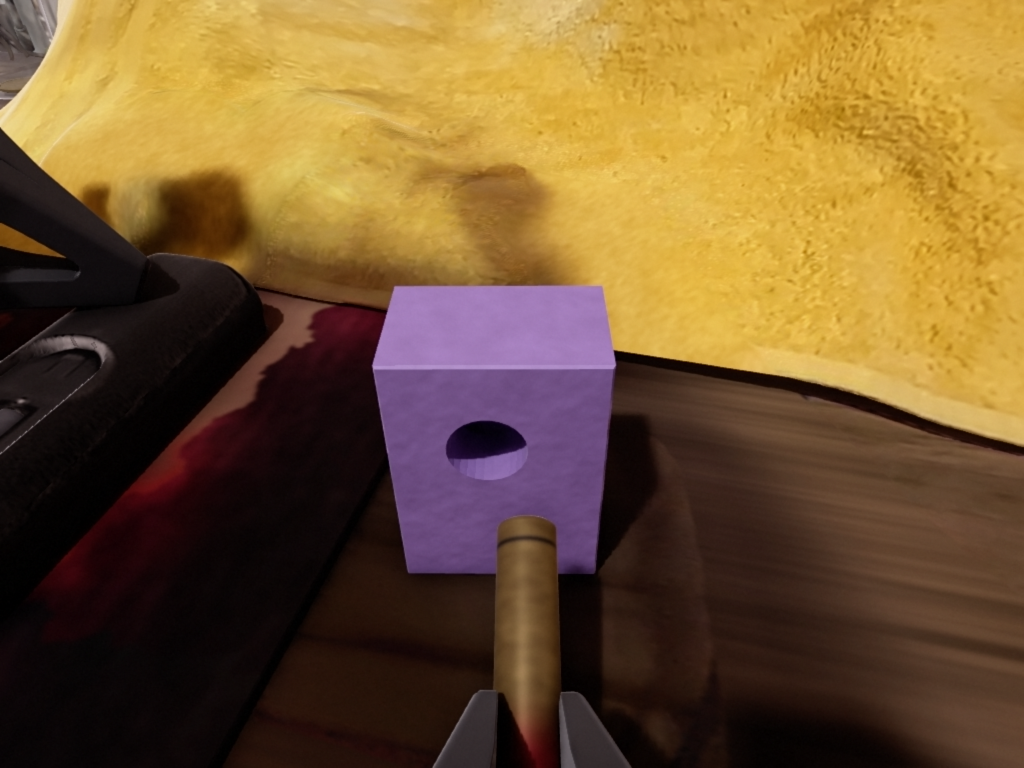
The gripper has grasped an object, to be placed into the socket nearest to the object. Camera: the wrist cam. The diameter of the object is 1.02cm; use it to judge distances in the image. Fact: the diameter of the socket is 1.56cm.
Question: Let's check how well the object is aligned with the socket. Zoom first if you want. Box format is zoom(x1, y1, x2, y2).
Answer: zoom(290, 340, 710, 760)
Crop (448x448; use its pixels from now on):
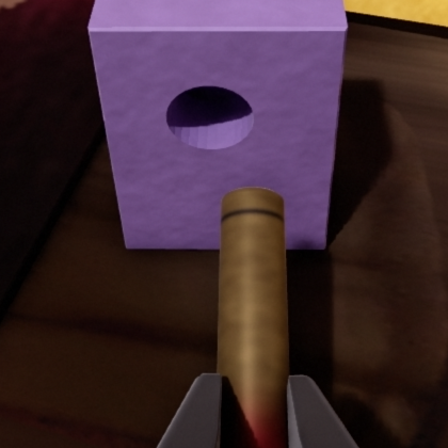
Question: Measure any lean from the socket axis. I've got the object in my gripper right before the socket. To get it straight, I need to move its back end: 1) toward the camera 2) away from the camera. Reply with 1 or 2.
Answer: 1
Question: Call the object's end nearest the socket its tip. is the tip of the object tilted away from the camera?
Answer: no
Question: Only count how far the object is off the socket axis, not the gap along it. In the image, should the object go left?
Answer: Yes
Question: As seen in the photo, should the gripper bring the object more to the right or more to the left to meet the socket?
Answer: It should bring it more to the left.
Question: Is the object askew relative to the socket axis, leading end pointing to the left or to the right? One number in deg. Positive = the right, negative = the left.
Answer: -1
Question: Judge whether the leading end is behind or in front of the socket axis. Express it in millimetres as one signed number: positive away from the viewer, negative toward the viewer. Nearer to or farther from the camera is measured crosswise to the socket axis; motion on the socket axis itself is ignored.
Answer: 1.5
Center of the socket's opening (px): (209, 118)
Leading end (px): (252, 192)
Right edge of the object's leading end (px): (283, 193)
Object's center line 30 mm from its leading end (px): (253, 390)
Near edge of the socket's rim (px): (210, 85)
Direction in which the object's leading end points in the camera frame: [0.01, -0.81, 0.59]
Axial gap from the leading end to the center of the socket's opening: 15.4 mm
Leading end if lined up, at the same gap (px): (205, 185)
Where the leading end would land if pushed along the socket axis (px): (252, 126)
